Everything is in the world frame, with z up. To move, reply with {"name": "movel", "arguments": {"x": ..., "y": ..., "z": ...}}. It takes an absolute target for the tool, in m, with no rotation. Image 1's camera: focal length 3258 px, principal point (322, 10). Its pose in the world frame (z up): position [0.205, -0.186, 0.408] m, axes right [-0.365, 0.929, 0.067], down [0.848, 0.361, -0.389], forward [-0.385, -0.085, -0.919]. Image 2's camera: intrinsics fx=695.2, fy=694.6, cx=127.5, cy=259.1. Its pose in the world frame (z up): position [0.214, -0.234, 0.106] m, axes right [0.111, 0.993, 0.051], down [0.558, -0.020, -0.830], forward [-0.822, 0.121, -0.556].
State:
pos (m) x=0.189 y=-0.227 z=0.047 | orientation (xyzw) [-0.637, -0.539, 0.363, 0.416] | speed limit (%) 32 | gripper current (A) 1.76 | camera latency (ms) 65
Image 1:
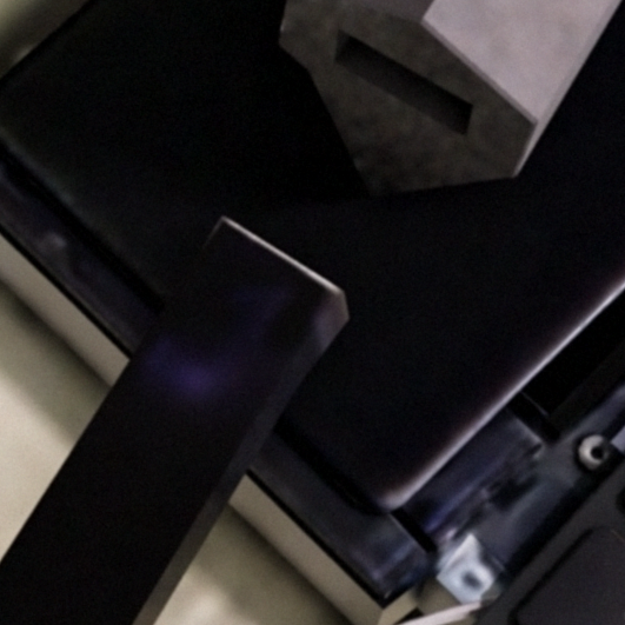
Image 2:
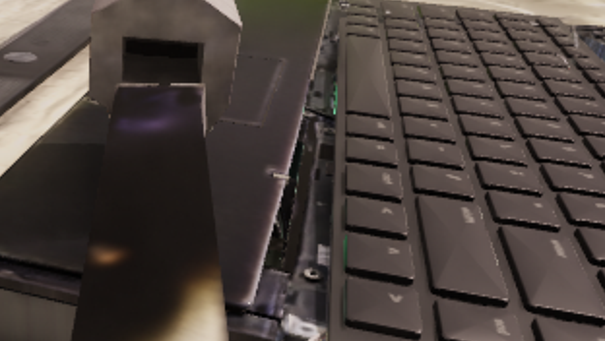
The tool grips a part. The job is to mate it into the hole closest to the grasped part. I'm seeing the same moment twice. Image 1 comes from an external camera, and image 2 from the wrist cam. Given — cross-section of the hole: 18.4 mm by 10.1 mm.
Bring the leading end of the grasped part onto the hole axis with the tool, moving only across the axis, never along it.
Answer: {"name": "movel", "arguments": {"x": 0.189, "y": -0.227, "z": 0.047}}
